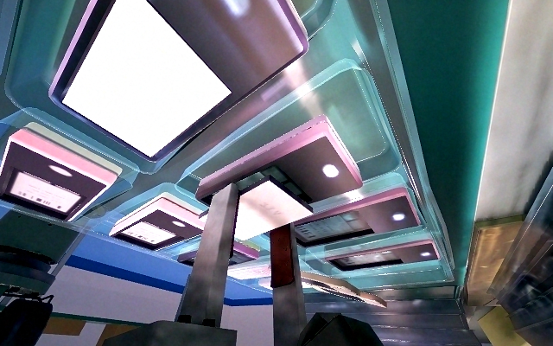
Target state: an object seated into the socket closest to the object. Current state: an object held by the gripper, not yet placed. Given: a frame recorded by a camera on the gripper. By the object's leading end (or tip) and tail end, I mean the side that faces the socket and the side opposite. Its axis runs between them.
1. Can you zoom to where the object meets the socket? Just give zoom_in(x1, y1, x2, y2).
zoom_in(150, 120, 360, 330)
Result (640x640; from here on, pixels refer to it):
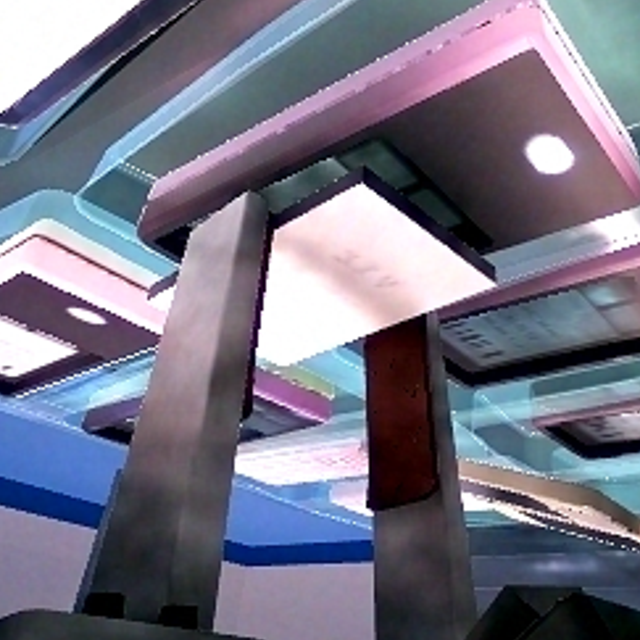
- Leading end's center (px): (316, 276)
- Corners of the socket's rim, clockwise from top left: (149, 240), (383, 130), (498, 244), (277, 315)
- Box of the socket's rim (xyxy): [149, 130, 498, 315]
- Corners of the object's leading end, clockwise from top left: (151, 284), (363, 162), (496, 267), (285, 350)
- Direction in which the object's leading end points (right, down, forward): [0.05, -0.73, 0.68]
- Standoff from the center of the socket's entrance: 9.0 mm
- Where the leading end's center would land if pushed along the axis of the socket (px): (321, 242)

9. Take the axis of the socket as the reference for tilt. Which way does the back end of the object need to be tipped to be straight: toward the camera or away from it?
The back end needs to be tipped away from the camera.

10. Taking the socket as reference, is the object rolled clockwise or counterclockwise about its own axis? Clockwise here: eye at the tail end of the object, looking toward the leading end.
Counterclockwise

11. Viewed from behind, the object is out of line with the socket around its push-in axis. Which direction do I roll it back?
Clockwise

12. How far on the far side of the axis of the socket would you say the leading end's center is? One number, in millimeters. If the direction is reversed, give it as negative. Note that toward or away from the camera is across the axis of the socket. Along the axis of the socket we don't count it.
-0.3
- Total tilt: 2°
